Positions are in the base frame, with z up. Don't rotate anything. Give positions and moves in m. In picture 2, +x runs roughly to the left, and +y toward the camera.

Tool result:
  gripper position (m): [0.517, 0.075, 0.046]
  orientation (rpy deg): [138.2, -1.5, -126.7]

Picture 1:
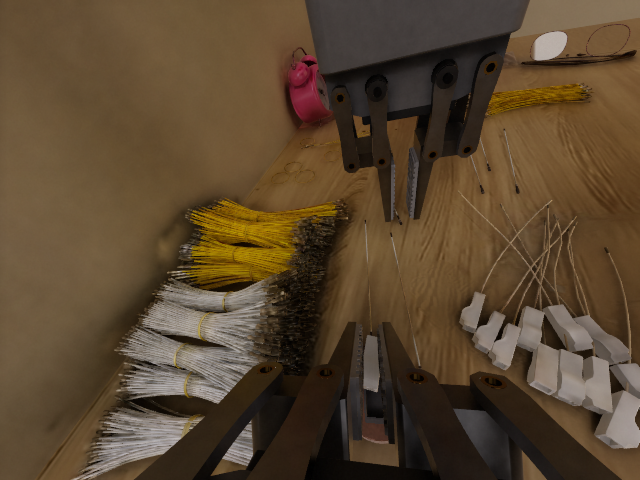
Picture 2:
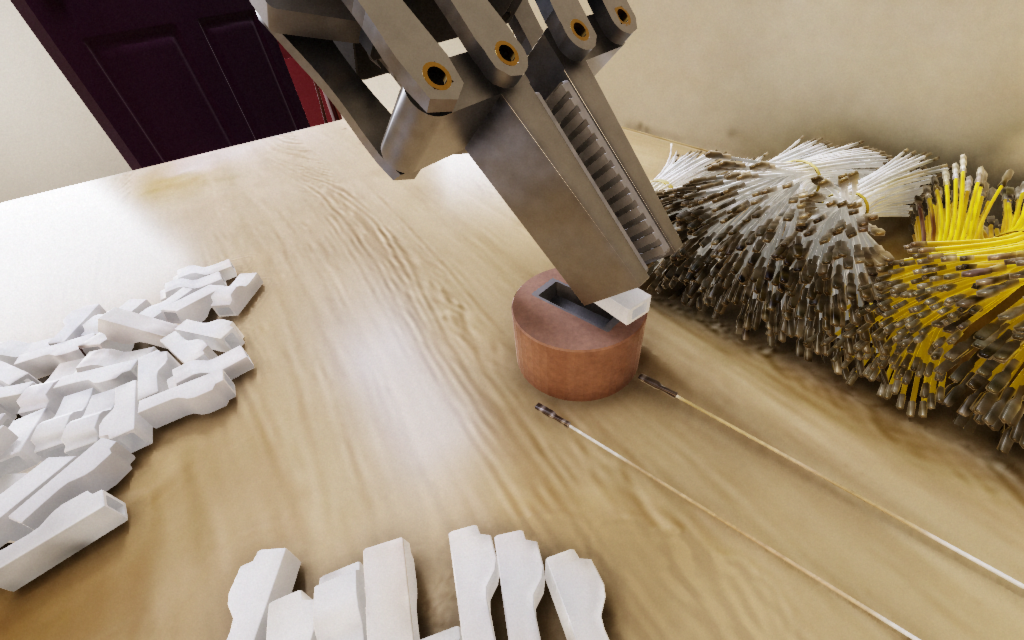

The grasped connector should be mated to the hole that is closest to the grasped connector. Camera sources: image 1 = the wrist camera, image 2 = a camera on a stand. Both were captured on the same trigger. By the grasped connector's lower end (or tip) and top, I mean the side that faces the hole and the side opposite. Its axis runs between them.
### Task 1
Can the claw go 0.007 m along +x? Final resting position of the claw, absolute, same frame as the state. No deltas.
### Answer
[0.524, 0.075, 0.046]
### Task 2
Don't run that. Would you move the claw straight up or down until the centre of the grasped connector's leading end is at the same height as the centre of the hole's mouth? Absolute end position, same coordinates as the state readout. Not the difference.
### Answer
[0.517, 0.075, 0.039]
